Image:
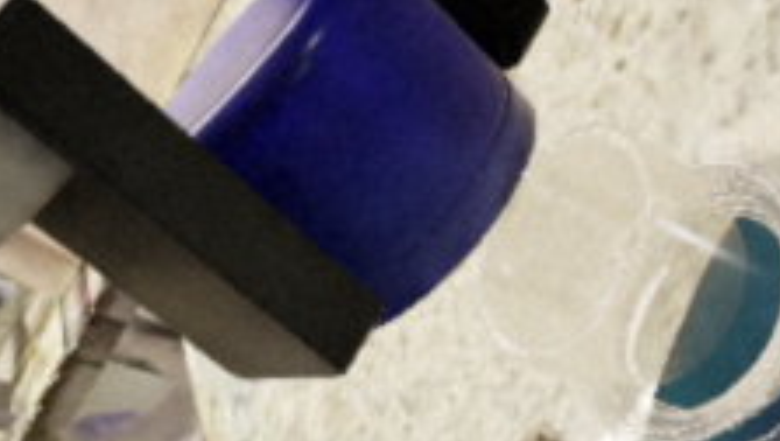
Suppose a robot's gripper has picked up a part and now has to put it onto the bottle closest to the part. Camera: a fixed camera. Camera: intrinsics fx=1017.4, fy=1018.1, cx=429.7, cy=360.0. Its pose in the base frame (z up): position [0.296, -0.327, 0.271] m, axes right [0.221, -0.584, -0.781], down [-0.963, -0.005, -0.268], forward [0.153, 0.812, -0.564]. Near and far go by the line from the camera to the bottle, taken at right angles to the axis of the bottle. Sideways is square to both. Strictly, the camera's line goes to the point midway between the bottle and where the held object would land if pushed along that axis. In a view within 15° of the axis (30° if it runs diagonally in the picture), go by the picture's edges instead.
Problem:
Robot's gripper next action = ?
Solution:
Tilt the part's rear end 17° toward the bottom of the picture and 8° to the near side, pivoting on its leading end. Move the part 3 mm toward the top of the picture and 6 mm to the near side. Then guide it straight on.
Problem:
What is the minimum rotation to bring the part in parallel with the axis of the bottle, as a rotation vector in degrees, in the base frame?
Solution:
[1, -19, 0]
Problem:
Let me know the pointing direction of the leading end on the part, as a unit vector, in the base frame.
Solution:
[-0.32, -0.02, -0.95]
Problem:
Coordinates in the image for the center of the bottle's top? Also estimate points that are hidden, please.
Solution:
(558, 242)
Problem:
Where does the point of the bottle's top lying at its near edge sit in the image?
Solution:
(639, 277)
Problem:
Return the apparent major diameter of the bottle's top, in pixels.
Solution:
256
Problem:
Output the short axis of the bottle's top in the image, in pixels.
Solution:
158
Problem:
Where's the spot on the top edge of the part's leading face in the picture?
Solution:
(516, 94)
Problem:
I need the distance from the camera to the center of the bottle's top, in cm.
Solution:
10.4 cm
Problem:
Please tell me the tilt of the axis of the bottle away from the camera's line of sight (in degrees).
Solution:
52
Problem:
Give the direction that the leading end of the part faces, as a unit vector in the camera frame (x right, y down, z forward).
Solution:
[0.68, 0.56, 0.47]
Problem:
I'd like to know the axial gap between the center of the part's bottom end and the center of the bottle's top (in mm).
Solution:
13
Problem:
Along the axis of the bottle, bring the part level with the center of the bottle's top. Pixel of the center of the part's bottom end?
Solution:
(511, 256)
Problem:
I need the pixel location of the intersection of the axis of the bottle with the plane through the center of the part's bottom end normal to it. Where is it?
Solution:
(462, 197)
